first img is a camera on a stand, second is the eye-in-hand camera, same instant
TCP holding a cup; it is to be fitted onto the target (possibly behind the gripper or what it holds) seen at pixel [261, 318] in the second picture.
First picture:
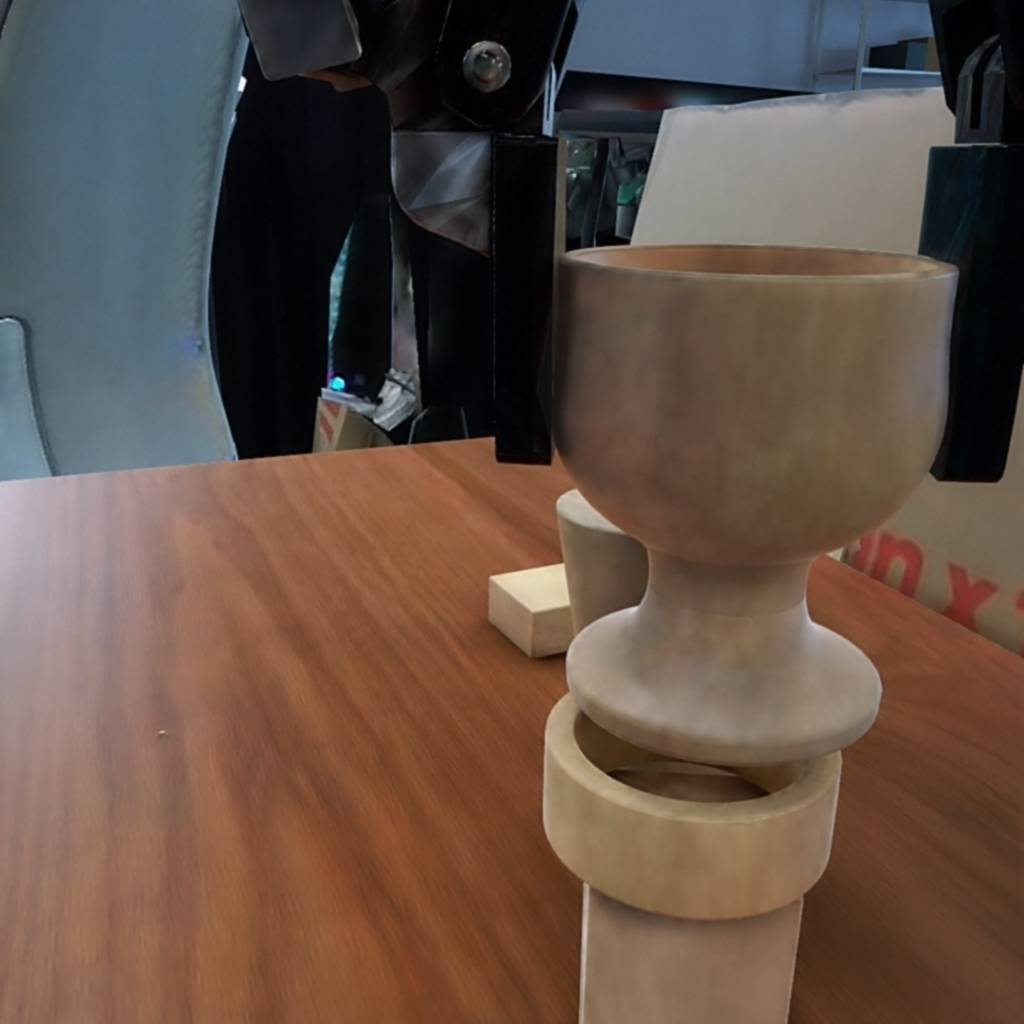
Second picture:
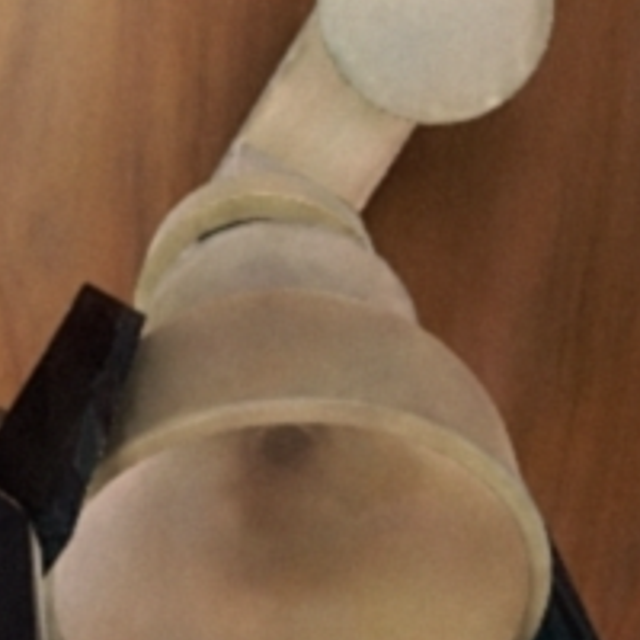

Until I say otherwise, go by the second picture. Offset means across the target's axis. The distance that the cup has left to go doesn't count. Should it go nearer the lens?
Yes
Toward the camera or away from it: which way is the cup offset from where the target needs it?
Away
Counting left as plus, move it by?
2.6 mm
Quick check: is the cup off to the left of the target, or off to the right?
It's off to the right.
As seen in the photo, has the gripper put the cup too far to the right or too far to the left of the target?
It has put it too far to the right.
